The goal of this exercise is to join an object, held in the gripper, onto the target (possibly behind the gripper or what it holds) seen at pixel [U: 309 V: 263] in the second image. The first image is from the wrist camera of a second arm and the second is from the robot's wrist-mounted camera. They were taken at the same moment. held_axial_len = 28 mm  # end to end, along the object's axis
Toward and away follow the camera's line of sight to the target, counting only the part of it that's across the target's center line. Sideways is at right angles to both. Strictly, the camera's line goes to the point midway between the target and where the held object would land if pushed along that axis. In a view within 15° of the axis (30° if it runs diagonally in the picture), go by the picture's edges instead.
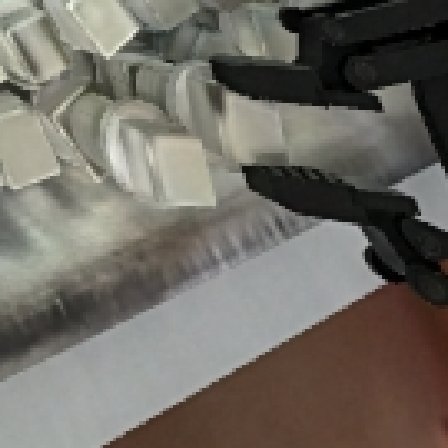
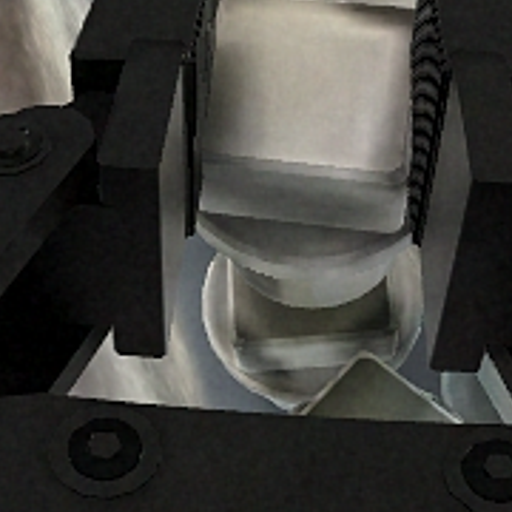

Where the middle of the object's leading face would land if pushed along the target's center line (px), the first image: (154,91)
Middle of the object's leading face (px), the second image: (313,231)
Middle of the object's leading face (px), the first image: (164,95)
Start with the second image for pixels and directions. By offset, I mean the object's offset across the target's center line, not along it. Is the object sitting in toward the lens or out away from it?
out
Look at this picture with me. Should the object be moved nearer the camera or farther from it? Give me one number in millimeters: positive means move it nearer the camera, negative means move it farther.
+2 mm
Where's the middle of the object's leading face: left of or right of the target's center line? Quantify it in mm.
1 mm right
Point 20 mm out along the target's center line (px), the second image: (299,171)
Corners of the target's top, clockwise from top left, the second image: (225,199), (381,185), (399,330), (230,345)
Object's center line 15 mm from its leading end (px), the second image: (311,158)
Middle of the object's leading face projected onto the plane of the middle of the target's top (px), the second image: (314,245)
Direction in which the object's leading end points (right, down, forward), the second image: [0.07, 0.57, 0.82]
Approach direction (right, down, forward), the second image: [0.10, 0.57, 0.82]
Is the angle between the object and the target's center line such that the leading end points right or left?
Left
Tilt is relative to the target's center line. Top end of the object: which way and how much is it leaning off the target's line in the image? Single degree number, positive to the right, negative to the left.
2°
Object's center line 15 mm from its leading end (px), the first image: (208,112)
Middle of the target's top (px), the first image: (161,94)
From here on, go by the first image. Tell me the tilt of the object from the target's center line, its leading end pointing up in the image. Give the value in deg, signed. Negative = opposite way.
-1
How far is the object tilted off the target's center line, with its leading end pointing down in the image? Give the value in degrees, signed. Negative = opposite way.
1
